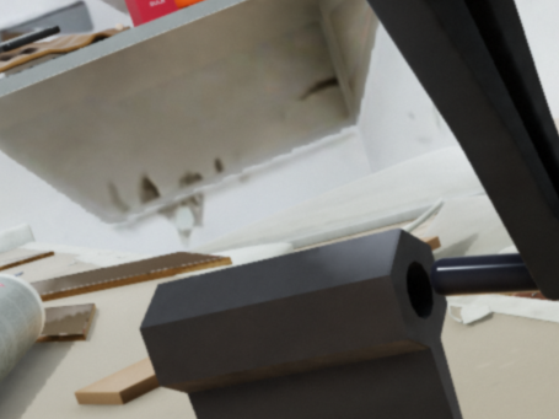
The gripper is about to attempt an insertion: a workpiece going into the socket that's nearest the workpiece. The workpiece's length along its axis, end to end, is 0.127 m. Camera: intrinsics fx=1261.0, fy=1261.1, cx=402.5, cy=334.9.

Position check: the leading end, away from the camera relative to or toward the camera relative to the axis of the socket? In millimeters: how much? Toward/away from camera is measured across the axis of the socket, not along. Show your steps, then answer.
Leading end at (434, 277), socket at (420, 290)
Gap along the axis ≈ 3.7 mm
Pushed straight in, it lands at (417, 281)
Its miss has a component of 1.0 px toward the camera
Scale that way ≈ 2.15 px/mm
Offset = 1.0 / 2.15 = 0.5 mm
Answer: toward, 0.5 mm

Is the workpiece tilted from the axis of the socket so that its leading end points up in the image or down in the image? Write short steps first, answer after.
Leading end at (434, 277)
10 mm back along its center line: (483, 274)
If it were straight, that would be at (482, 267)
The difference has a component of 7.4 px down in the image
At about 5.35 px/mm, that's 7.4 / 5.35 = 1.4 mm
Its tail end leans asin(1.4 / 10) = 8° that way, so its leading end points up in the image
Answer: up

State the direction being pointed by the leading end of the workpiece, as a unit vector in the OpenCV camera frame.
[-0.91, 0.03, 0.41]

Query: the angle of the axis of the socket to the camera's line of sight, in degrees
66°

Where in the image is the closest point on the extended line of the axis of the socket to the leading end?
(437, 286)
